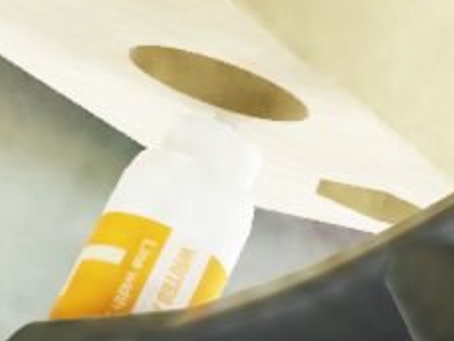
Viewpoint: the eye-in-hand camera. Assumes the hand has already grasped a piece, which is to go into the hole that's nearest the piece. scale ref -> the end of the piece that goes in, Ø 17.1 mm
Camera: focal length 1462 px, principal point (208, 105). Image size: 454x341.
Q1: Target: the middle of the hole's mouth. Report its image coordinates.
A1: (218, 84)
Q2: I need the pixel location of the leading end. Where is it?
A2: (229, 116)
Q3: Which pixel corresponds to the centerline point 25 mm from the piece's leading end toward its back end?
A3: (144, 286)
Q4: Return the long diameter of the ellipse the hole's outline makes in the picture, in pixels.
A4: 191 px
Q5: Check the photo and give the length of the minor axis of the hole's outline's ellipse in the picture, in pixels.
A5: 45 px
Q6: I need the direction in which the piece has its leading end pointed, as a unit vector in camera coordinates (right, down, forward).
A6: [0.41, -0.81, 0.42]
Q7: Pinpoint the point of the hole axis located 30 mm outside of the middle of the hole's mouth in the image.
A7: (133, 324)
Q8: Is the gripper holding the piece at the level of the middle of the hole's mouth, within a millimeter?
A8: Yes
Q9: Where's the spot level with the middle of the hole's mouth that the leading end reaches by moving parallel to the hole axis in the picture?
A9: (231, 110)
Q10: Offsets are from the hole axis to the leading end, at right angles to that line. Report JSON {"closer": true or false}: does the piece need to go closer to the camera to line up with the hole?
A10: {"closer": true}
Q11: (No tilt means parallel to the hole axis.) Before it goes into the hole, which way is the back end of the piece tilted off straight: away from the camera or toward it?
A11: The back end is tilted 12° toward the camera.
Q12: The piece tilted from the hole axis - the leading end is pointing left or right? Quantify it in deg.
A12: Right, 7 degrees
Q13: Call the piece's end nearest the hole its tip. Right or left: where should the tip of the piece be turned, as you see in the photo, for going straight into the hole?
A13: left
